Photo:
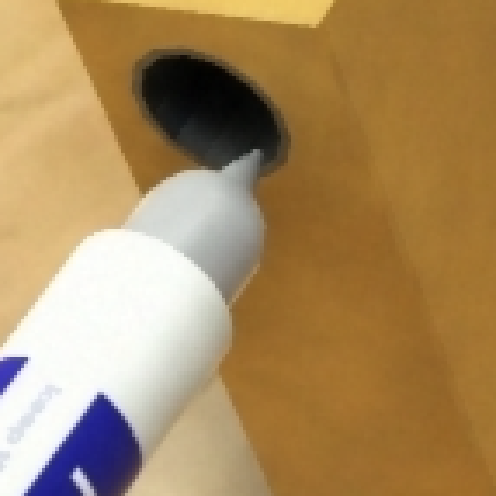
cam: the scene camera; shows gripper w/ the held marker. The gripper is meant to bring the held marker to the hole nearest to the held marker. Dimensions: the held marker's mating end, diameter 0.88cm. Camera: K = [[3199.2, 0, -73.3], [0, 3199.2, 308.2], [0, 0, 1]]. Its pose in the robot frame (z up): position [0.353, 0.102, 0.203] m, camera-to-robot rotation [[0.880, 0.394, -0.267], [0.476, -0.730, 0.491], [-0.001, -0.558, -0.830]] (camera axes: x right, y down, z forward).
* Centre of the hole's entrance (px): (210, 113)
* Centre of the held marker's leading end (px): (258, 154)
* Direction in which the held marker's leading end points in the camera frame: [0.52, -0.66, 0.55]
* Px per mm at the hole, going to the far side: 8.4
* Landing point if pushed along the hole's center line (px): (269, 136)
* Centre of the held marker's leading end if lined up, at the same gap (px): (198, 130)
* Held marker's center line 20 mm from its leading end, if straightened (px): (115, 369)
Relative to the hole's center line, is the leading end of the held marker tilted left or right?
Right
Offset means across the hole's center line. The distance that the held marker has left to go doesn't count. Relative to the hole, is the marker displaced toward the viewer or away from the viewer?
Toward the viewer
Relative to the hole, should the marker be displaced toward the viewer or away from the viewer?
Away from the viewer
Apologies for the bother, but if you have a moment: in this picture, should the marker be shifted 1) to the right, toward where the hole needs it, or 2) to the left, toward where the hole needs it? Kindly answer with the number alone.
2
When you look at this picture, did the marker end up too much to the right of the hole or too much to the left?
right
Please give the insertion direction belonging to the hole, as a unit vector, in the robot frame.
[0.04, 1.00, 0.00]
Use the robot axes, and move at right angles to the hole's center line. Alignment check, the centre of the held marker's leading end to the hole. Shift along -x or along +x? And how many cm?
-x, 0.45 cm
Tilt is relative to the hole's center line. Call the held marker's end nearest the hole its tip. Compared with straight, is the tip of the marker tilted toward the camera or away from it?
The tip is tilted 4.7° away from the camera.
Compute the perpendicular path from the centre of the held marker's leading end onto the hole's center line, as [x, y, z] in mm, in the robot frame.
[-4.5, 0.2, -0.4]
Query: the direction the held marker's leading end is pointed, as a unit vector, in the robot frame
[0.05, 0.99, -0.09]
